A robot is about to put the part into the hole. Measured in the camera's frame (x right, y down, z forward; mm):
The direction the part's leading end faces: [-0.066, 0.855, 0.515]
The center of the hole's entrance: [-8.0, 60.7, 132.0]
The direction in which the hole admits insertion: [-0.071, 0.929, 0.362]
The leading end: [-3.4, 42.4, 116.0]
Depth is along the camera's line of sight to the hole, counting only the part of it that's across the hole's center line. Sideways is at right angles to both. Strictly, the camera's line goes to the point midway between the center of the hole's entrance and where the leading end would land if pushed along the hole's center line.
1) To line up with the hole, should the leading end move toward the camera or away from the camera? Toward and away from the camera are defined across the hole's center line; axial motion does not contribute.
away

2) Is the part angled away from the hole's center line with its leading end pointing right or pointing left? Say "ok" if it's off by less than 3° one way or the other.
ok

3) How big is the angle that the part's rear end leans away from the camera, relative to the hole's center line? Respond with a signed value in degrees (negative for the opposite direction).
-10

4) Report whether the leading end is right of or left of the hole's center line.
right
